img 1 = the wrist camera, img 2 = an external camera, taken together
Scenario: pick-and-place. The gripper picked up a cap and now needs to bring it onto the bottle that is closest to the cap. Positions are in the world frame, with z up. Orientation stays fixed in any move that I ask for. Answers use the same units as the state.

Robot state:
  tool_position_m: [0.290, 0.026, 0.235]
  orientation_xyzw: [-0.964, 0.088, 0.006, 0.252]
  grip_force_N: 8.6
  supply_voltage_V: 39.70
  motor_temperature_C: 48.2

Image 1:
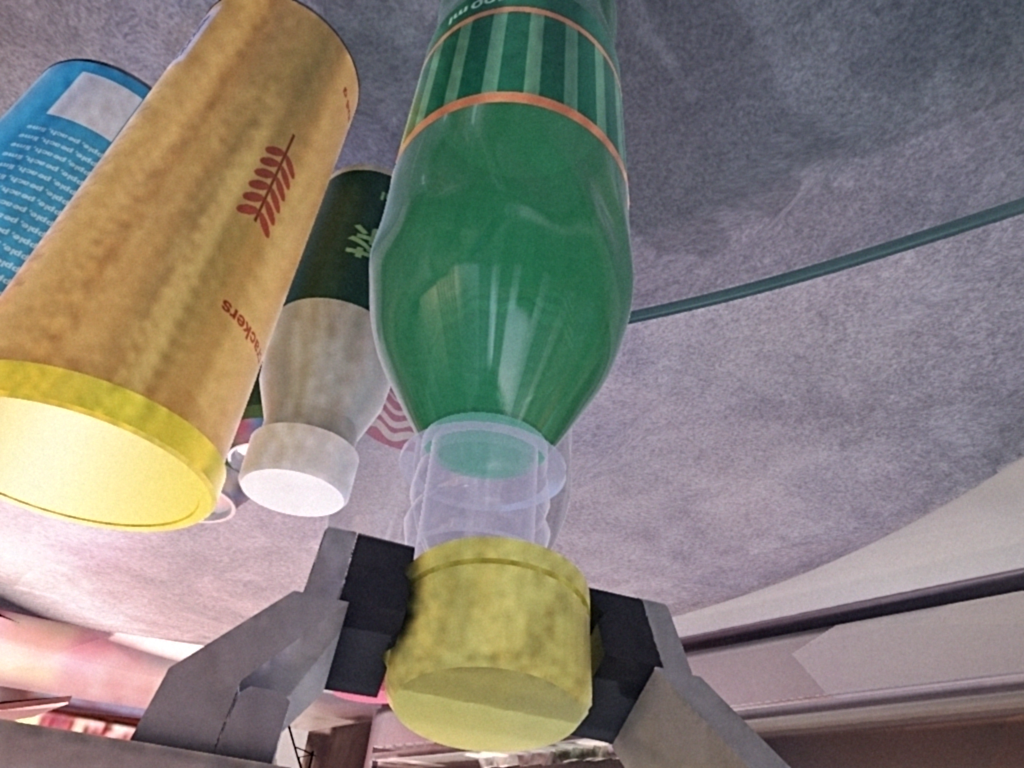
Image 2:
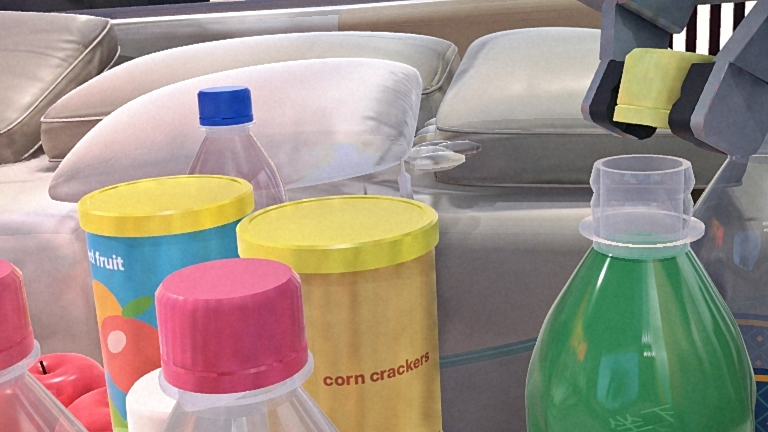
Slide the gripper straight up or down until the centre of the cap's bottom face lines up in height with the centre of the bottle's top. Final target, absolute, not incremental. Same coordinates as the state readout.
[0.290, 0.026, 0.226]
